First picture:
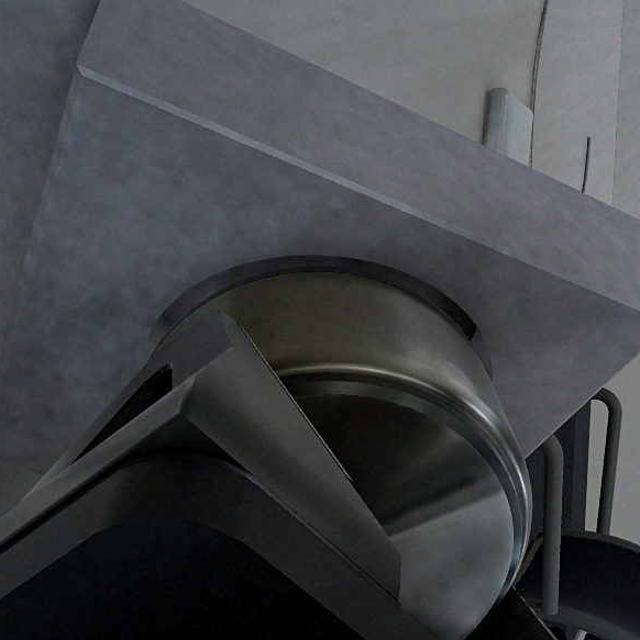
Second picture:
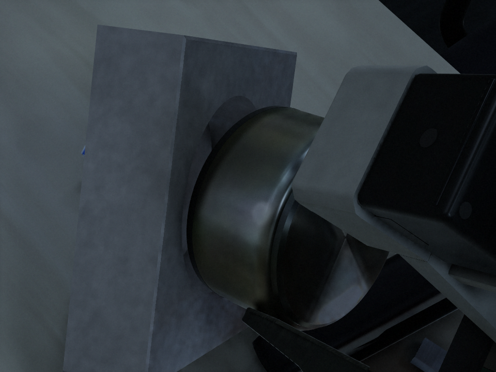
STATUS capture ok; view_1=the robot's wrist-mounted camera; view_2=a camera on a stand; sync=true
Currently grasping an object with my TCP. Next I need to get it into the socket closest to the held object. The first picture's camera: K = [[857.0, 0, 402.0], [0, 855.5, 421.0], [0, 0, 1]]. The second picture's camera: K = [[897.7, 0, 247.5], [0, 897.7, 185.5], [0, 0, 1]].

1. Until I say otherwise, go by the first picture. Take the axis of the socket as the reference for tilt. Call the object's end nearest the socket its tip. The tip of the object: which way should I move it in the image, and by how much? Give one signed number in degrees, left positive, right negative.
-2.9°
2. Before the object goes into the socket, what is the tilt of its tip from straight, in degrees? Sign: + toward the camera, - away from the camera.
-20.8°
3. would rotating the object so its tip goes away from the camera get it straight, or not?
no
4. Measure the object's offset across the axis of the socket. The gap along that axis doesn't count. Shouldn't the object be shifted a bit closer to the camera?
No
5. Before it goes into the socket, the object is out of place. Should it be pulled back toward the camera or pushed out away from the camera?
Pushed out
